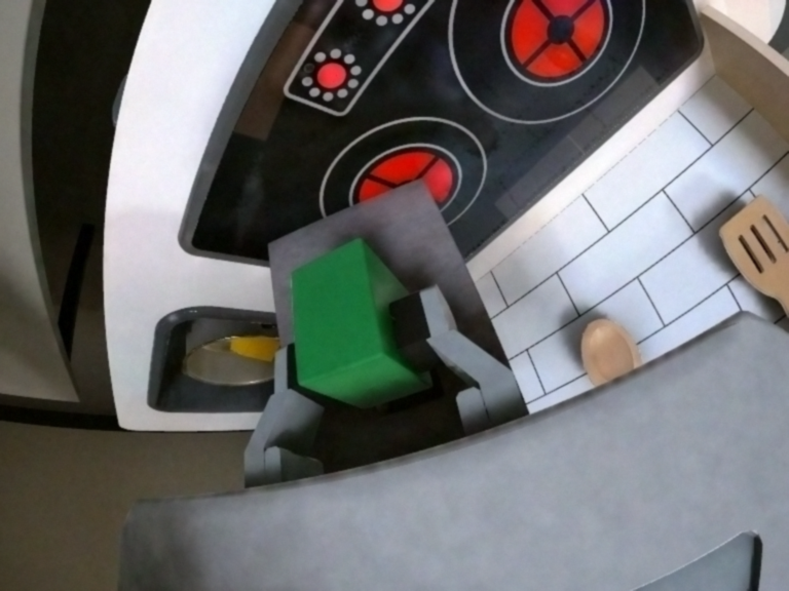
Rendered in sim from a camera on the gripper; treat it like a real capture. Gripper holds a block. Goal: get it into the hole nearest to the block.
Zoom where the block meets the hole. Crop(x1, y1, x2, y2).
crop(270, 250, 490, 470)
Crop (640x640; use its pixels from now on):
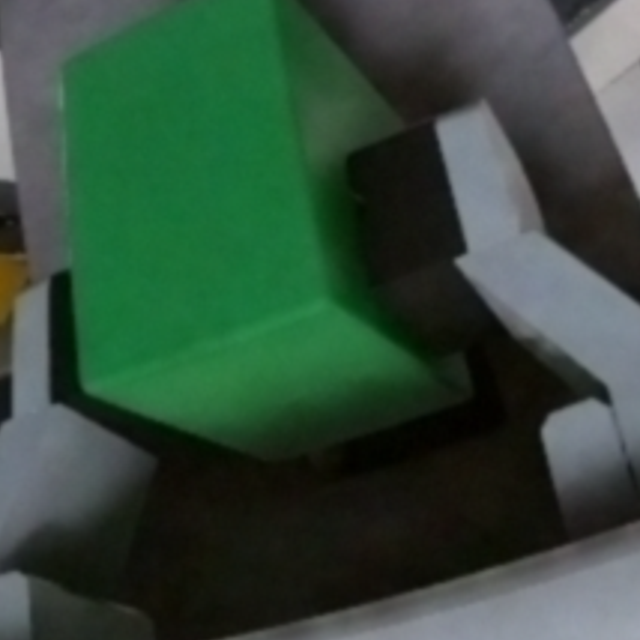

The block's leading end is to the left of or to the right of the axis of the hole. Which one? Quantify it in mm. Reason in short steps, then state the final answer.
Leading end at [341, 287], hole at [371, 323]
Gap along the axis ≈ 17.3 mm
Pushed straight in, it lands at [376, 324]
Its miss has a component of 5.2 px to the right
Scale that way ≈ 7.18 px/mm
Offset = 5.2 / 7.18 = 0.7 mm
So: Right, 0.7 mm

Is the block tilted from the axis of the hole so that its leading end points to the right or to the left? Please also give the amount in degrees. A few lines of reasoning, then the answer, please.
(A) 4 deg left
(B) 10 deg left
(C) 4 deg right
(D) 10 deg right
Leading end at [341, 287]
30 mm back along its center line: [210, 193]
If it were straight, that would be at [256, 197]
The difference has a component of 48.6 px to the left
At about 9.66 px/mm, that's 48.6 / 9.66 = 5.0 mm
Its tail end leans asin(5.0 / 30) = 10° that way, so its leading end points to the right
So: D

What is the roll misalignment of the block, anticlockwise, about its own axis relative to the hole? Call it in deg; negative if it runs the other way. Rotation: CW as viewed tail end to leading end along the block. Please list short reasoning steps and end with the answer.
Across its leading end, its midline runs from [249, 322] to [439, 249]
Matched to the hole, that would run from [250, 327] to [437, 244]
So it's rolled about 3° clockwise
So: -3

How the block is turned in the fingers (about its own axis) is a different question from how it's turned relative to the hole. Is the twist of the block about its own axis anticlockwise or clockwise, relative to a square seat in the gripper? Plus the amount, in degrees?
Clockwise, 1 deg

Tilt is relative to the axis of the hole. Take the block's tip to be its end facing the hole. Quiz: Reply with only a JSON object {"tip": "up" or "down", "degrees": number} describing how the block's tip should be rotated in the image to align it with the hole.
{"tip": "up", "degrees": 2}

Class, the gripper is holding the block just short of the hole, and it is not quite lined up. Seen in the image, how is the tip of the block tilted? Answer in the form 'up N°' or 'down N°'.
down 2°

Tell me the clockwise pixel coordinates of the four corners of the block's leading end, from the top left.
[228, 193], [404, 118], [478, 399], [274, 466]

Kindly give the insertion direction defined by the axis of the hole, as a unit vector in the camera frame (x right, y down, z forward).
[0.26, 0.42, 0.87]

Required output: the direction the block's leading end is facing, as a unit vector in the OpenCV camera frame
[0.41, 0.43, 0.80]
